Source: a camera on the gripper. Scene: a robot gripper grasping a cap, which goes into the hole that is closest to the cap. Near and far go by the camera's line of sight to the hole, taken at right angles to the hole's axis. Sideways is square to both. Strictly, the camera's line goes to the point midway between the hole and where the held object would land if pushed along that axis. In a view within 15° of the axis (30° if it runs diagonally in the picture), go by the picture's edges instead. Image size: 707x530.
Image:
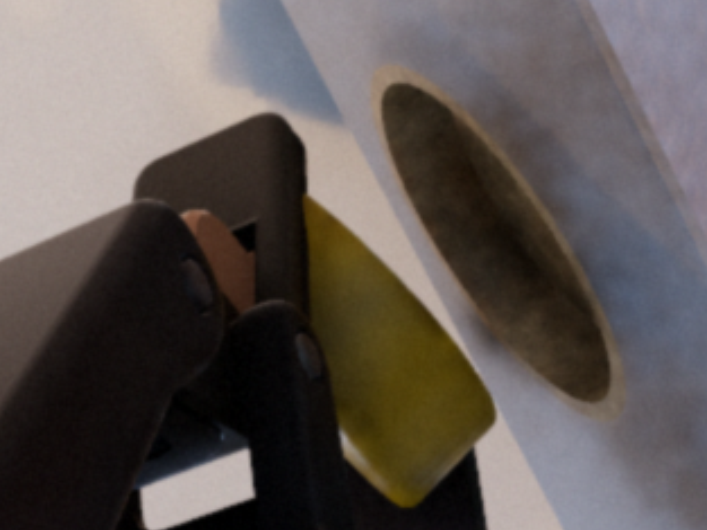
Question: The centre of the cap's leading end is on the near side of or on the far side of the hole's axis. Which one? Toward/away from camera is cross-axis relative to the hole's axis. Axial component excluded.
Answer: far side

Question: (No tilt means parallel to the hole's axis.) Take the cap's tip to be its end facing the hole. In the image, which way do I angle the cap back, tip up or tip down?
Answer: Tip down

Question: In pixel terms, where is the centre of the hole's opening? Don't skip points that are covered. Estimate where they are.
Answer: (486, 241)

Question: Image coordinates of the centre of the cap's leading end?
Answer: (379, 291)

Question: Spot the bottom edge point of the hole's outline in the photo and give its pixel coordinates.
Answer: (594, 403)

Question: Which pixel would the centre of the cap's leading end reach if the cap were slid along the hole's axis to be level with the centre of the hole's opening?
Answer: (449, 245)
